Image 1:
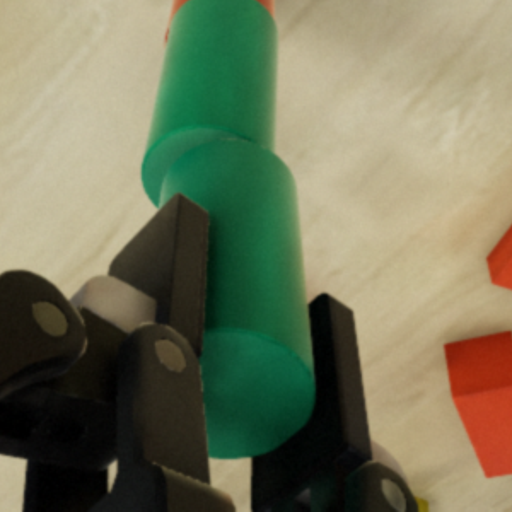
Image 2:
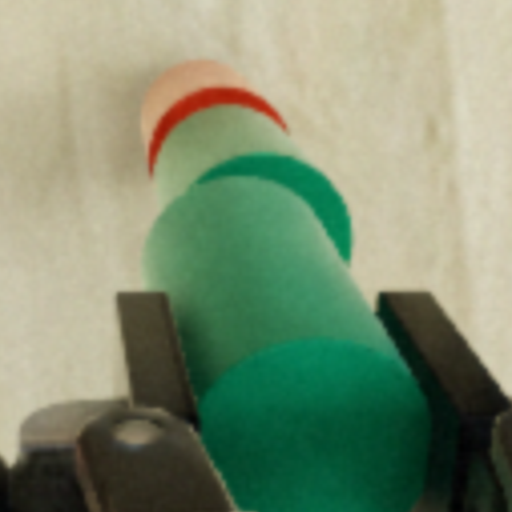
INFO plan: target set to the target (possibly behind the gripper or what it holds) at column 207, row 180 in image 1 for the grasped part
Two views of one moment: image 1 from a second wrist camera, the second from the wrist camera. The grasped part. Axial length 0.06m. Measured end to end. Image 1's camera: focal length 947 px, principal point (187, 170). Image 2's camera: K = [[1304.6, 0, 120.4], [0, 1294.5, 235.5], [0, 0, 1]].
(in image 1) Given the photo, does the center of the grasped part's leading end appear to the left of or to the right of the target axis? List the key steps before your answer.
Leading end at (229, 196), target at (207, 180)
Gap along the axis ≈ 3.9 mm
Pushed straight on, it lands at (230, 185)
Its miss has a component of 23.2 px to the right
Scale that way ≈ 4.58 px/mm
Offset = 23.2 / 4.58 = 5.1 mm
=> right
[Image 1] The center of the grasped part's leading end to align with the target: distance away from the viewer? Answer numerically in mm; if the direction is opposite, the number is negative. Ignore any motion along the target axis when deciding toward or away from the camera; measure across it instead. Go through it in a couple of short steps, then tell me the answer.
Image 1: leading end at (229, 196), target at (207, 180)
Image 2: leading end at (234, 264), target at (261, 244)
Let g be the gap along the axis, d the offset away from image 1's camera, and s the offset to the right in image 1
s ≈ 5.1 mm
In image 1 it looks 3.0 mm out along the axis: 0.64 g + 0.76 d - 0.01 s = 3.0
In image 2 it looks 0.9 mm out along the axis: 0.26 g - 0.96 d + 0.11 s = 0.9
Solving: g = 3.9 mm, d = 0.7 mm
=> -0.7
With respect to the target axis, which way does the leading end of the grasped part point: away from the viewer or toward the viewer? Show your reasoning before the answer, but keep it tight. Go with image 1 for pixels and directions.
Leading end at (229, 196)
50 mm back along its center line: (225, 357)
If it were straight, that would be at (213, 383)
The difference has a component of 25.0 px toward the viewer
At about 3.69 px/mm, that's 25.0 / 3.69 = 6.8 mm
Its back end leans asin(6.8 / 50) = 8° that way, so its leading end points away from the viewer
=> away
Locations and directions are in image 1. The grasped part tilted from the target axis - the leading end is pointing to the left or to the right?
left
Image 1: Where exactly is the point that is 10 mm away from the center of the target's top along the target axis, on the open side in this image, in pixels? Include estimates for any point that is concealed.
(203, 210)
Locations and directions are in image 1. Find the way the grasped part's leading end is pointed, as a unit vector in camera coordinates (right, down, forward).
[0.05, -0.53, 0.85]
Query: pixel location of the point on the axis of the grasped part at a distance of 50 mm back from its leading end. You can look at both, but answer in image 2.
(293, 417)
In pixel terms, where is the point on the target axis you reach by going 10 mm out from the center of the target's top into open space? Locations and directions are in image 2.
(268, 259)
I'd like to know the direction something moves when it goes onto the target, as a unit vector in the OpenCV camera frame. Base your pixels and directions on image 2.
[-0.01, -0.23, 0.97]
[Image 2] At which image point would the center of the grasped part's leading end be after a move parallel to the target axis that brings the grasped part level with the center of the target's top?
(231, 258)
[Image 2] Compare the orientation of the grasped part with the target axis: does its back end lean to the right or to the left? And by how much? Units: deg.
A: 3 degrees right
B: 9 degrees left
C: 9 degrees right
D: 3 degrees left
A
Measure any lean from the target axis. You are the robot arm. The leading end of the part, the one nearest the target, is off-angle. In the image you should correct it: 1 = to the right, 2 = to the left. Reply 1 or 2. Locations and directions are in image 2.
1
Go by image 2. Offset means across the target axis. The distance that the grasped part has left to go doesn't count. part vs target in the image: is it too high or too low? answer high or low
low
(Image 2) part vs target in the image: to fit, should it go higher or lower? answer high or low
high
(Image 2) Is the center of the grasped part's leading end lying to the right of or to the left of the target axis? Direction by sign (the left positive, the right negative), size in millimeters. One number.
4.6
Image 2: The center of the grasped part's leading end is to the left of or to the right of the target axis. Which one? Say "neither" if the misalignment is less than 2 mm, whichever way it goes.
left
